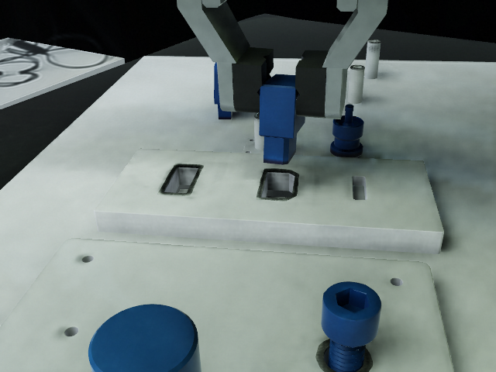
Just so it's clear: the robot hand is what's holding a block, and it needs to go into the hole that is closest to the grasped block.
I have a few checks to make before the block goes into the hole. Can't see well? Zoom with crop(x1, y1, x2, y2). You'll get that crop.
crop(150, 20, 390, 260)
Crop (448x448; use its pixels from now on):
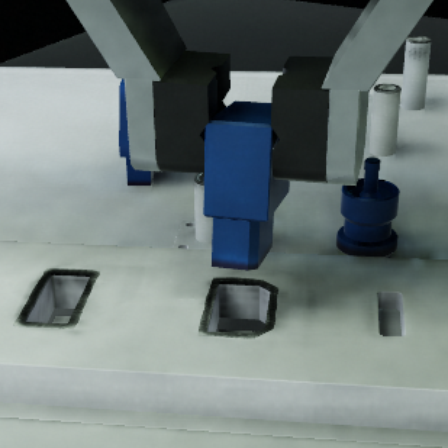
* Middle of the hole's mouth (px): x=240, y=306
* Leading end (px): x=243, y=255
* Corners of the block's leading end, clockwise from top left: x=232, y=240, x=273, y=244, x=256, y=271, x=211, y=266
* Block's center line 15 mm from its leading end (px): x=246, y=175
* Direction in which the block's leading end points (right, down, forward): [-0.02, 0.93, 0.37]
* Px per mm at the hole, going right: 5.1
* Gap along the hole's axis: 14.1 mm
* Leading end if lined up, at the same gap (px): x=240, y=241
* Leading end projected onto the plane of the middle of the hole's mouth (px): x=243, y=321
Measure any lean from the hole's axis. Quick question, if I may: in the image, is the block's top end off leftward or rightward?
It is off 2° rightward.
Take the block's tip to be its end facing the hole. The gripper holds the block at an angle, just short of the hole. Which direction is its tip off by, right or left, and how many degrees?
Left, 2 degrees
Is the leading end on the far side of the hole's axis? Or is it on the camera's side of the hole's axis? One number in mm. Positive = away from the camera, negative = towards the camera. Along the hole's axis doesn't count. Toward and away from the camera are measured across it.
-5.6
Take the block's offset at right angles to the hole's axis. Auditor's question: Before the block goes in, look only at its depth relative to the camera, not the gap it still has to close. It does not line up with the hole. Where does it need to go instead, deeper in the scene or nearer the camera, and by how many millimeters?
Deeper in the scene, 5.6 mm
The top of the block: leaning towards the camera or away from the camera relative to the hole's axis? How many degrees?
8° away
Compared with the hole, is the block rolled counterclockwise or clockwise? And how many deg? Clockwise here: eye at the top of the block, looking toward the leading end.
7° clockwise
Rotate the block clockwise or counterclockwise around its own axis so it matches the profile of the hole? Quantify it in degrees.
7° counterclockwise
